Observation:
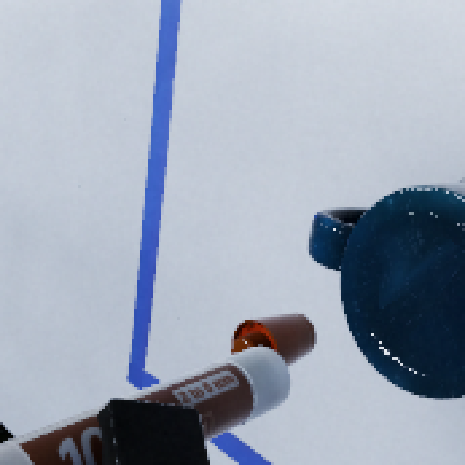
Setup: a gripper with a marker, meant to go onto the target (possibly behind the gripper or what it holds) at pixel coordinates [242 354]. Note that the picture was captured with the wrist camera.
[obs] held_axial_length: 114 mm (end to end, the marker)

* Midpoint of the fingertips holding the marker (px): (126, 431)
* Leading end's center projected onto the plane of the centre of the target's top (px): (272, 374)
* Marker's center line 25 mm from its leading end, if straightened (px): (201, 402)

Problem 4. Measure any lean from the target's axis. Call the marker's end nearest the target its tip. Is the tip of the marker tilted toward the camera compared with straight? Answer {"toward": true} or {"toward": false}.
{"toward": false}

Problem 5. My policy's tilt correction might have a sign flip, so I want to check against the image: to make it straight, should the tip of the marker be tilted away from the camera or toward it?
The tip should be tilted toward the camera.

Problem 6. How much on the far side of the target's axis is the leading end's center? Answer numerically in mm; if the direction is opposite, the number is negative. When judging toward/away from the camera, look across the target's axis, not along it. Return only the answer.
-8.9
